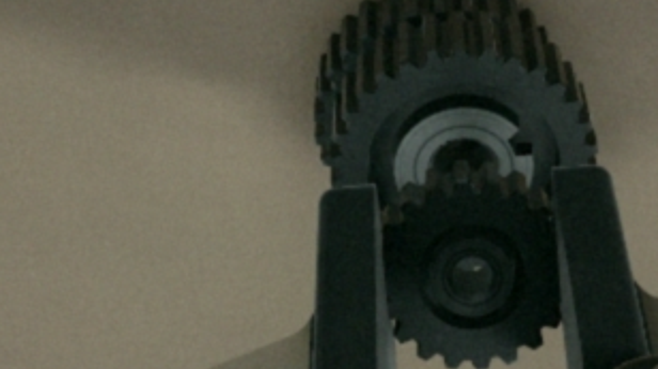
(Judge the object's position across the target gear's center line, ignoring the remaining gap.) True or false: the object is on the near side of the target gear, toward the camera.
False
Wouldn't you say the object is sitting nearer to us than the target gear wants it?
No
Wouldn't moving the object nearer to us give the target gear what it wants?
Yes
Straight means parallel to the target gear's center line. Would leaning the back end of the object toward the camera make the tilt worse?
Yes
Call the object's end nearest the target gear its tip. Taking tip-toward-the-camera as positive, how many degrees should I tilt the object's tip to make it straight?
17.5 degrees
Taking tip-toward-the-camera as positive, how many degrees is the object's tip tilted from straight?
-17.5 degrees
